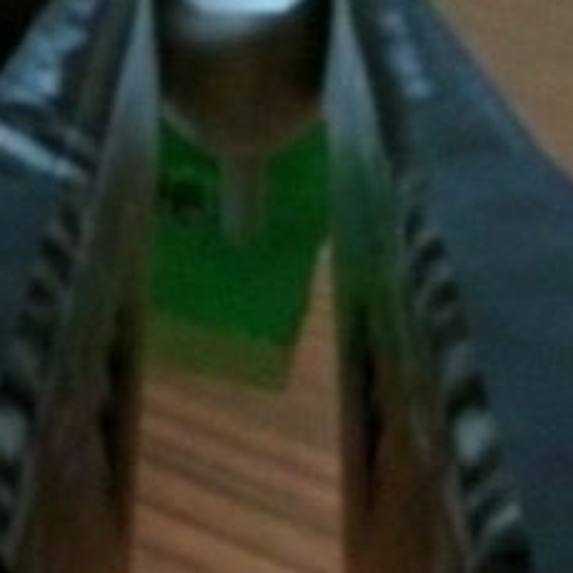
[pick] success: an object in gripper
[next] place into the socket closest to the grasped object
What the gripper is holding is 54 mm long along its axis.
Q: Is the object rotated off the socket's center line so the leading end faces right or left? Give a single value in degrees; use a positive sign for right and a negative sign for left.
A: 0

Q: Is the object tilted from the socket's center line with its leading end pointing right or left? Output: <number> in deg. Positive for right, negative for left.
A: 0

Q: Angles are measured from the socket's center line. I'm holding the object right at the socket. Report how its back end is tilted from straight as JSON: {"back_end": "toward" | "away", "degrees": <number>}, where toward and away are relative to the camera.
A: {"back_end": "away", "degrees": 6}

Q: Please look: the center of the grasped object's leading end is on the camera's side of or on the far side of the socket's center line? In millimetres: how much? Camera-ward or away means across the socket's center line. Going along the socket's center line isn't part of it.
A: Camera's side, 6.4 mm

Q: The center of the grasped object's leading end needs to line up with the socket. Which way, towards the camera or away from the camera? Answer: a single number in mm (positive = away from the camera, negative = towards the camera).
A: 6.4

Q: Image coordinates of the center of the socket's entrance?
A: (186, 199)

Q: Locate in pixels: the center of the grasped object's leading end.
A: (241, 239)

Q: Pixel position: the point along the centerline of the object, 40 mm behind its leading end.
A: (243, 38)

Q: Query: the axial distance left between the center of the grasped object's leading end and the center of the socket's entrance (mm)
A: 3.5 mm

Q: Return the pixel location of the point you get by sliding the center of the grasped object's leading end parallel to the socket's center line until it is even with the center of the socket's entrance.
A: (241, 248)

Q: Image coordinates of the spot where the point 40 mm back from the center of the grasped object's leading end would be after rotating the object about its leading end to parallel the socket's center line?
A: (242, 83)
